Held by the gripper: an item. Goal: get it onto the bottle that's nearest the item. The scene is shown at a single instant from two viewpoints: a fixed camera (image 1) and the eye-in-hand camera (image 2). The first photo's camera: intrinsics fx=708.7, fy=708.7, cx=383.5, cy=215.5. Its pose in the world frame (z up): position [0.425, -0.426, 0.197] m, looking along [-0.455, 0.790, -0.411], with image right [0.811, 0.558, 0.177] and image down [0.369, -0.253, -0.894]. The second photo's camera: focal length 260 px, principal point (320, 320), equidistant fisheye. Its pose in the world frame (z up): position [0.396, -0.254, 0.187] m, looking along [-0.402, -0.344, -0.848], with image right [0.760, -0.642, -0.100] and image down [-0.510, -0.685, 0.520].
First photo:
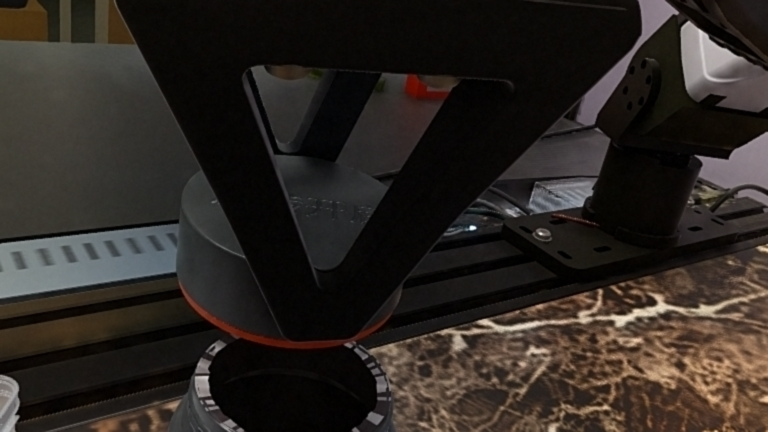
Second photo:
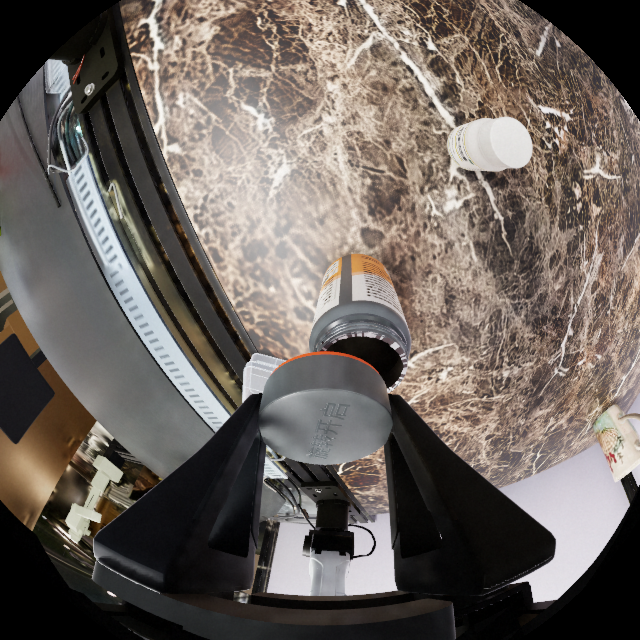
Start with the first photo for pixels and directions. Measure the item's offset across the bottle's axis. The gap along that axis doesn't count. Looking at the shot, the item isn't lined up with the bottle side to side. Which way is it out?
Left
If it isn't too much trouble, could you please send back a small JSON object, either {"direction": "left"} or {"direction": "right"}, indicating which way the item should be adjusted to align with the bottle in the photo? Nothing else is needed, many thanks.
{"direction": "right"}
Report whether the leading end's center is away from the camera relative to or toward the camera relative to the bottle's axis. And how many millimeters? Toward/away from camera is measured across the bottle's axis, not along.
14.5 mm away
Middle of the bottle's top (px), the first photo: (295, 378)
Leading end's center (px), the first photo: (290, 276)
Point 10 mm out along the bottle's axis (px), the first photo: (301, 341)
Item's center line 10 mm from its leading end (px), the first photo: (296, 240)
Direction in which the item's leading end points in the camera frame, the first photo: [-0.20, 0.85, 0.48]
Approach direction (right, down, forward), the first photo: [-0.18, 0.89, 0.41]
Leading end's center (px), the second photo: (325, 397)
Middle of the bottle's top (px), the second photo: (361, 370)
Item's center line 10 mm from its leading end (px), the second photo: (325, 416)
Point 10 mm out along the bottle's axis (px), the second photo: (361, 385)
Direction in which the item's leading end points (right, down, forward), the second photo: [0.02, -0.52, 0.85]
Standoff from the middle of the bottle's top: 17.1 mm
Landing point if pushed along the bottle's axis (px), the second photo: (328, 370)
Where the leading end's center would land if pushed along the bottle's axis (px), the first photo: (281, 338)
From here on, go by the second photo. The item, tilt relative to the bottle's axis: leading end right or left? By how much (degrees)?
5° left
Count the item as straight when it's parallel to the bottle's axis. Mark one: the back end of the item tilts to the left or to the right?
right
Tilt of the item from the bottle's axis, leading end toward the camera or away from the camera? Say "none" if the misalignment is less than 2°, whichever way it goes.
none
